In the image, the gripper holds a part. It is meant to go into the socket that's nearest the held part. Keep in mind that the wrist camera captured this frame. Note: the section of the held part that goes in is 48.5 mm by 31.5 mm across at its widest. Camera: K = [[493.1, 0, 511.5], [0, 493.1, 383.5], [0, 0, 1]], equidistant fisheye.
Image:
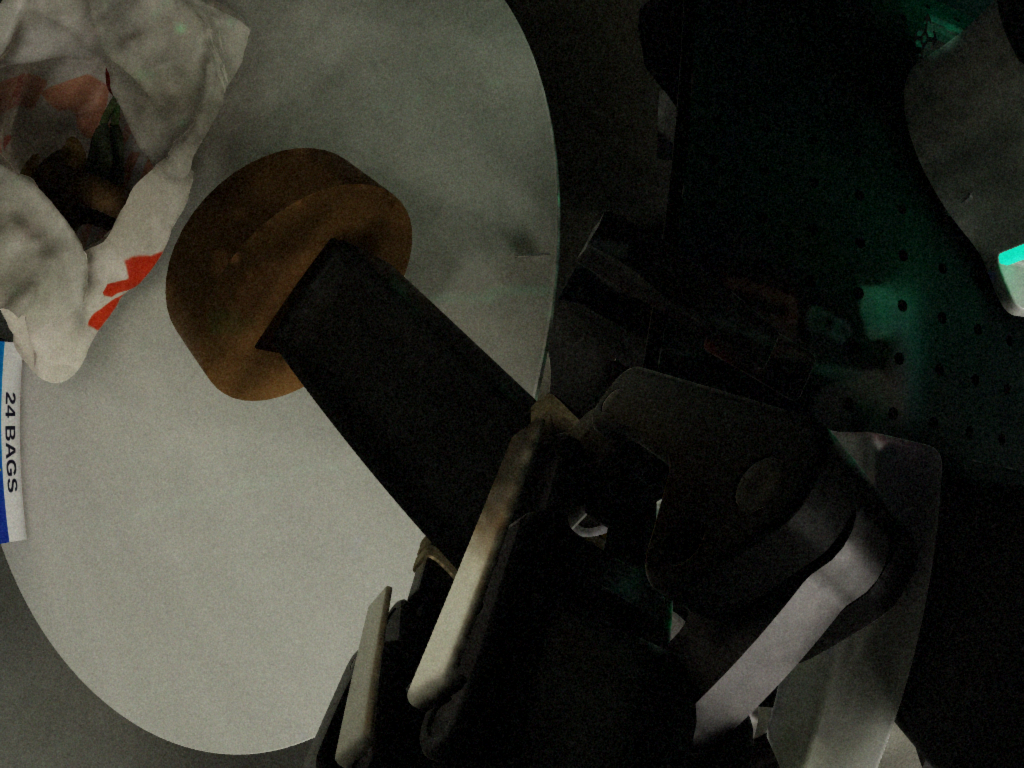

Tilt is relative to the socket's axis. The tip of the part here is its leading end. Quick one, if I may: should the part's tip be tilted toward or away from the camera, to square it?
Toward
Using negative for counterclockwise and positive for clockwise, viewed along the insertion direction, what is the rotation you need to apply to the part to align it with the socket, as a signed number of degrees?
+4°
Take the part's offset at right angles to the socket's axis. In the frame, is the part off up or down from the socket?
up
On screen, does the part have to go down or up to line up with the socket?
Down
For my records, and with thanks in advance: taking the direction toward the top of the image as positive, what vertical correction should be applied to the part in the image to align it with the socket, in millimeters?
-4.8 mm
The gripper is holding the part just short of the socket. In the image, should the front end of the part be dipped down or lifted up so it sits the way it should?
down
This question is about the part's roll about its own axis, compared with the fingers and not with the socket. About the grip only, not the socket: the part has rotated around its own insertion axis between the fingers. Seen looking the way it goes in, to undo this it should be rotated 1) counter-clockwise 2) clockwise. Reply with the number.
1
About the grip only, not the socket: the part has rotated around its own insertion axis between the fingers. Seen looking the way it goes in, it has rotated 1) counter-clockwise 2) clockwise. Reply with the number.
2
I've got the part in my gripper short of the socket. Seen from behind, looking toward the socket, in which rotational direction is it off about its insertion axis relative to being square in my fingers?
Clockwise
